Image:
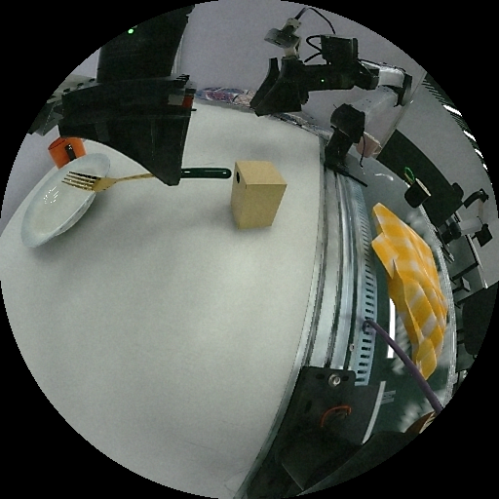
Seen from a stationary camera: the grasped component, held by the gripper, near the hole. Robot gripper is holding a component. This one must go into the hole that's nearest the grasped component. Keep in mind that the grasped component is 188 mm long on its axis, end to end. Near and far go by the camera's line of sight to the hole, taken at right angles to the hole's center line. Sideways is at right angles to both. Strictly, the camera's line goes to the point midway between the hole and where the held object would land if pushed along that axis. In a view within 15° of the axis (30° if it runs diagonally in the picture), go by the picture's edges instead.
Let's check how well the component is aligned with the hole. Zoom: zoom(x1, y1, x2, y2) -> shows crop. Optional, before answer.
zoom(180, 130, 280, 230)
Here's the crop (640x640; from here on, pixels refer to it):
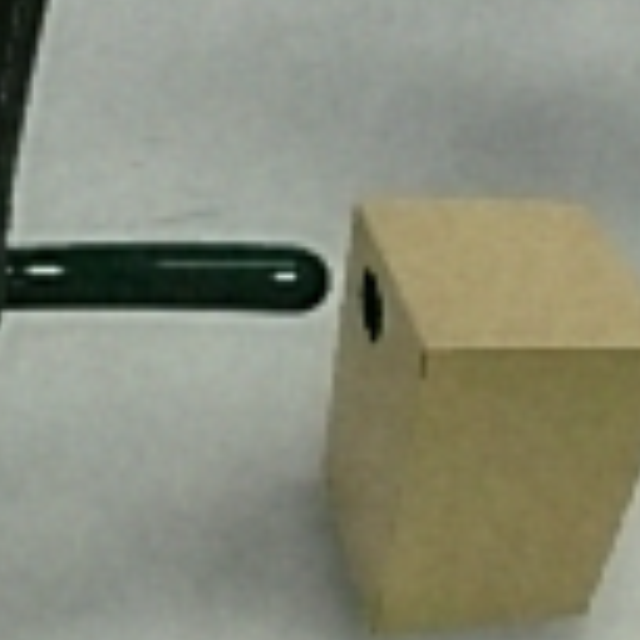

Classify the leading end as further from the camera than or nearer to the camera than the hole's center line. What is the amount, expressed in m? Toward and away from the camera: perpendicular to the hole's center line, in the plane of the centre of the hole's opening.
Can't tell exactly from this view: probably between 0.0090 m nearer and 0.0100 m further. I'd look again from closer, or from another side.

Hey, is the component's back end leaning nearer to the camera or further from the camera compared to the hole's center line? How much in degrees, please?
nearer, 3°

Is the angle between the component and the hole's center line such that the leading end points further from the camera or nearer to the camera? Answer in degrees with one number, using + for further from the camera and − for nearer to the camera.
+3

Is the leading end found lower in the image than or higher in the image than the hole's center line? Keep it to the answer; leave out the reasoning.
higher

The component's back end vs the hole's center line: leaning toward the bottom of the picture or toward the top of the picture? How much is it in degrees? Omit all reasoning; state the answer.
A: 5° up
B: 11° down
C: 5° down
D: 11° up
A
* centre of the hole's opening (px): [371, 305]
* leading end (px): [328, 281]
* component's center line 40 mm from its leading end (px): [89, 276]
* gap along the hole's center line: 0.0081 m
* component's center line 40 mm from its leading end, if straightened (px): [89, 296]
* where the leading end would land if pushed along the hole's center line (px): [375, 279]
